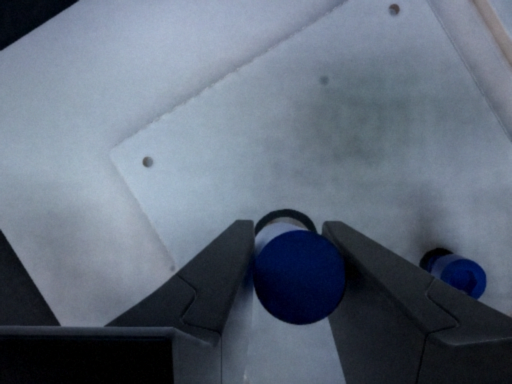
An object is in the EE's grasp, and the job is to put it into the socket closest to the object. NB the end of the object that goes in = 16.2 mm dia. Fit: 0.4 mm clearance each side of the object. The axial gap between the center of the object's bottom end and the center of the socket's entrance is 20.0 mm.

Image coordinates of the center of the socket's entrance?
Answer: [284, 243]
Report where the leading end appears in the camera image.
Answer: [281, 251]
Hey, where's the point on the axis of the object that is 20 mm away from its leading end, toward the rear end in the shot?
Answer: [286, 259]
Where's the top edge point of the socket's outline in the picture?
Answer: [284, 216]
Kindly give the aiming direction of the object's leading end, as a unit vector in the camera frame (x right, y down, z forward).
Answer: [-0.01, 0.04, 1.00]
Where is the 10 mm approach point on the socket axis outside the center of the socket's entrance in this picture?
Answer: [286, 249]
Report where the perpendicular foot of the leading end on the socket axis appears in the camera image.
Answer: [287, 255]
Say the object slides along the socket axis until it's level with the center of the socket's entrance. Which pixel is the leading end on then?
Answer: [279, 240]
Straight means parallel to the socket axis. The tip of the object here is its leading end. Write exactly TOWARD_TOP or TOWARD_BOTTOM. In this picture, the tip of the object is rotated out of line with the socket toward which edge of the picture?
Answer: TOWARD_BOTTOM
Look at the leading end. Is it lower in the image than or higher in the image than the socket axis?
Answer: higher
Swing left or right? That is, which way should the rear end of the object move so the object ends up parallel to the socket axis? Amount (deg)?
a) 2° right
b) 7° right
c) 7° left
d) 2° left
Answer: d
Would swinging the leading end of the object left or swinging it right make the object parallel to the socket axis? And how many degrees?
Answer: 2° right
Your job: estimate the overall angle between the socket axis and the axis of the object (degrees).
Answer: 6
